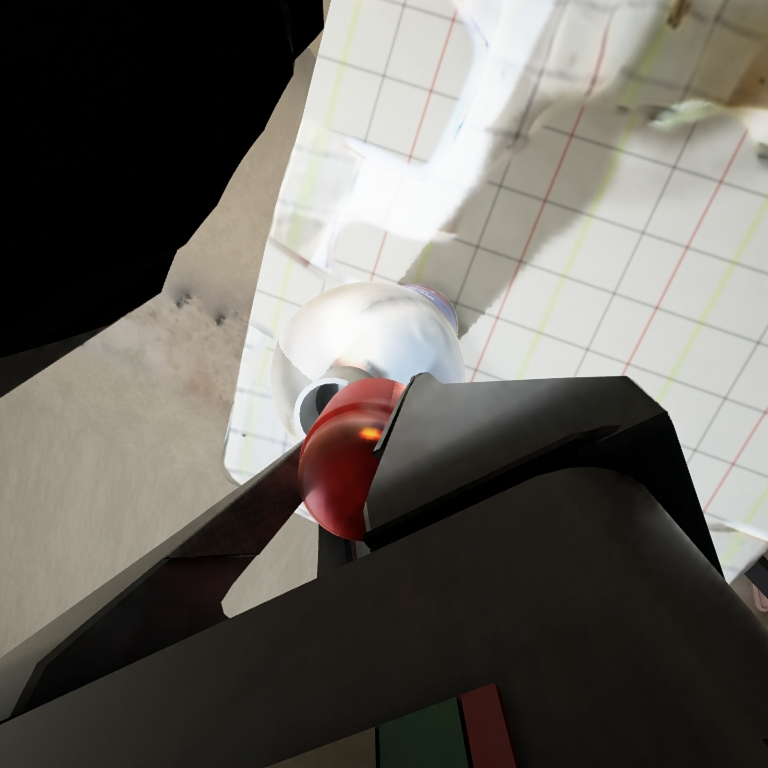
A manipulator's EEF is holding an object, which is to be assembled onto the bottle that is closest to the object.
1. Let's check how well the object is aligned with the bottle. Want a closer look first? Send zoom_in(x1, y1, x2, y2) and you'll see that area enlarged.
zoom_in(260, 270, 560, 570)
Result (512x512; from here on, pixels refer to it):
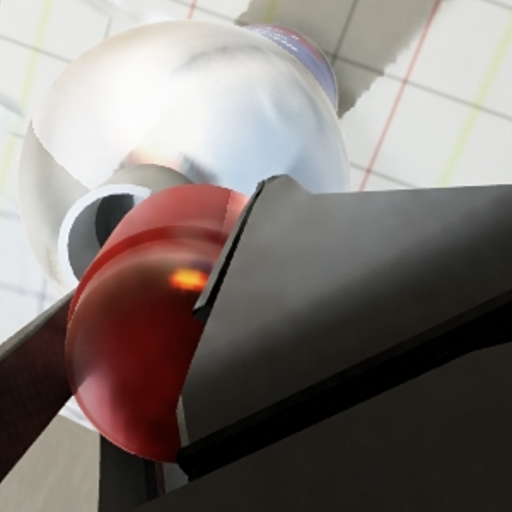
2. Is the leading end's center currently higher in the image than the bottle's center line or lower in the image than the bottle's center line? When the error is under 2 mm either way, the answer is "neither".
neither
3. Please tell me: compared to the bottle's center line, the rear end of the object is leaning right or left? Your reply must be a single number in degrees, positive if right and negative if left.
5
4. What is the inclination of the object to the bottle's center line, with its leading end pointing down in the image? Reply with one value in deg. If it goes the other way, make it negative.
-1
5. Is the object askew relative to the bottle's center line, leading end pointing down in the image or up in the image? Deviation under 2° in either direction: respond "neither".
neither
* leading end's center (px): [201, 273]
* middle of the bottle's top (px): [125, 252]
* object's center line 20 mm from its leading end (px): [185, 331]
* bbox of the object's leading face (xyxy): [108, 181, 297, 359]
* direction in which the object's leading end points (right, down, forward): [0.09, -0.26, 0.96]
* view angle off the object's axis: 22°
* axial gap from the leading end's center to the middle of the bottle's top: 6 mm
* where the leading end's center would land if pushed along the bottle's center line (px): [208, 260]
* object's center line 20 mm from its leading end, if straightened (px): [171, 327]
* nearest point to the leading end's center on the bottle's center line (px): [114, 265]
